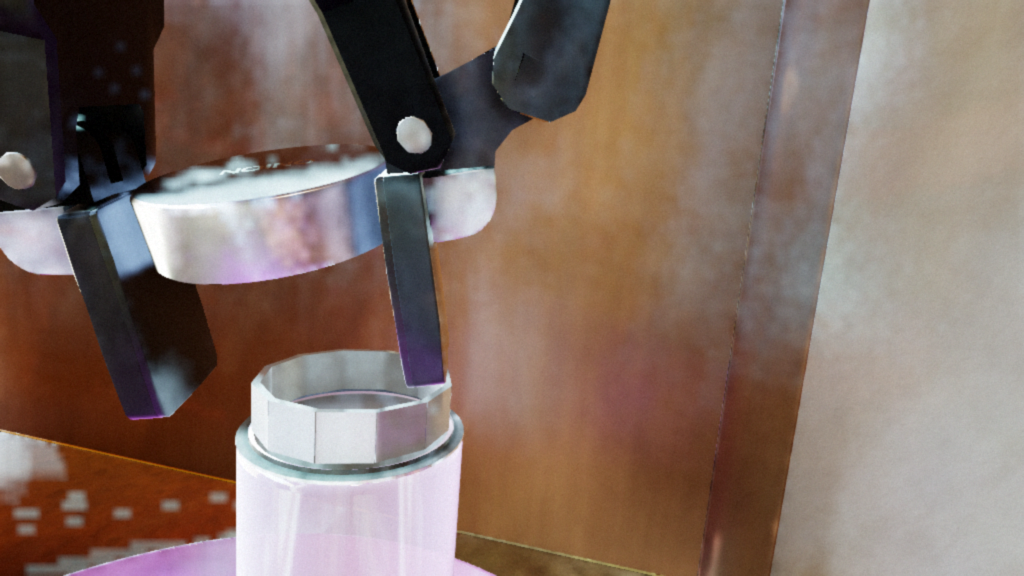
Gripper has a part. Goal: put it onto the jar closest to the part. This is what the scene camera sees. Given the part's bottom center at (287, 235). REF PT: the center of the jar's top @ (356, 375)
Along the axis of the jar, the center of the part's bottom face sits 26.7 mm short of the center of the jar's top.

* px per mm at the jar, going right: 5.3
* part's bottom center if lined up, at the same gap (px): (361, 240)
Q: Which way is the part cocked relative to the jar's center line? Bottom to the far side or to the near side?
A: far side
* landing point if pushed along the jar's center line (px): (285, 372)
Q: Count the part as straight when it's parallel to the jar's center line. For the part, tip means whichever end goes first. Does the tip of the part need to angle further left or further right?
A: Further left
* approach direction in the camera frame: [-0.08, 0.98, 0.17]
